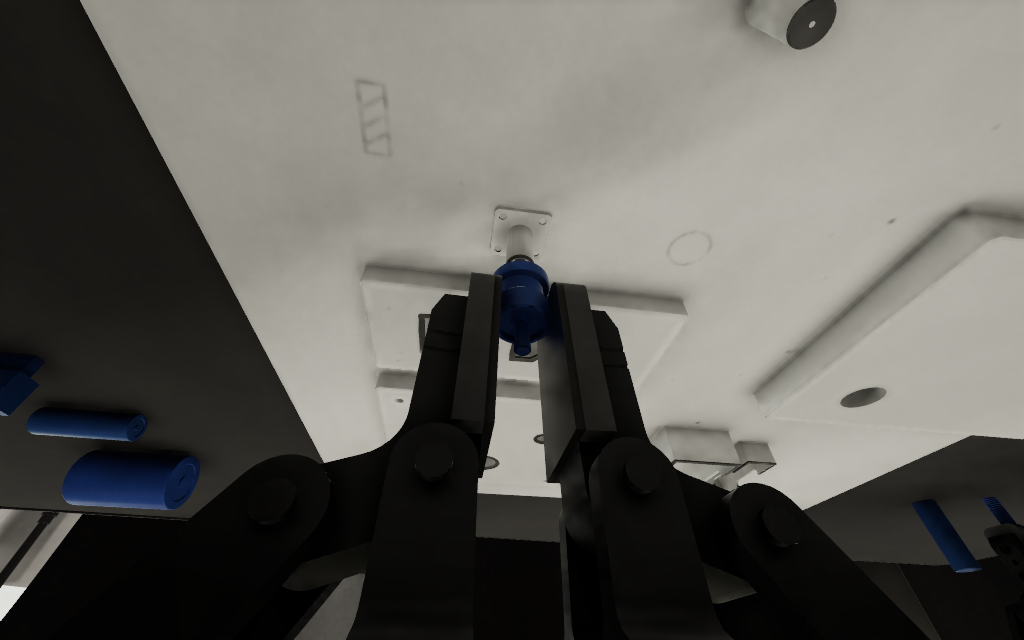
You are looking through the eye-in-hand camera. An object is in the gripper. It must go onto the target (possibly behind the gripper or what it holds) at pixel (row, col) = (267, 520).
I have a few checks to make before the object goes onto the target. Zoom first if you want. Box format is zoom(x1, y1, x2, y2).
zoom(420, 170, 620, 370)
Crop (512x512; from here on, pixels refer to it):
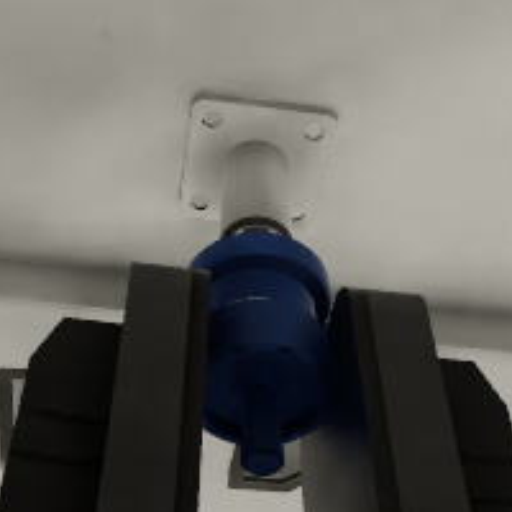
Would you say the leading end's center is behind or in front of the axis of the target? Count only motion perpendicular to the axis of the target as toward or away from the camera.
In front
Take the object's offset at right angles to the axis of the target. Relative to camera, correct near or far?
Far
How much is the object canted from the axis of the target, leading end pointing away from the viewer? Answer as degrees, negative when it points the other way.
+1
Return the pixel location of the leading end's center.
(256, 287)
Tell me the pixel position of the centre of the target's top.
(256, 248)
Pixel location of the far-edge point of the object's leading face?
(256, 340)
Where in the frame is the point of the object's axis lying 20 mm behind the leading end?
(259, 442)
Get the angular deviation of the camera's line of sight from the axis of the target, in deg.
40 deg
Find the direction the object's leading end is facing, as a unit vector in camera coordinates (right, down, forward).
[0.00, -0.72, 0.69]
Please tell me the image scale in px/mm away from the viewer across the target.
6.8
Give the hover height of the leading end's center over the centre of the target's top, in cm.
1.45 cm
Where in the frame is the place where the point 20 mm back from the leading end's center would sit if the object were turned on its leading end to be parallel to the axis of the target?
(257, 445)
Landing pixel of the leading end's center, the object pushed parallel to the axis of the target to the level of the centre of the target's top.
(255, 197)
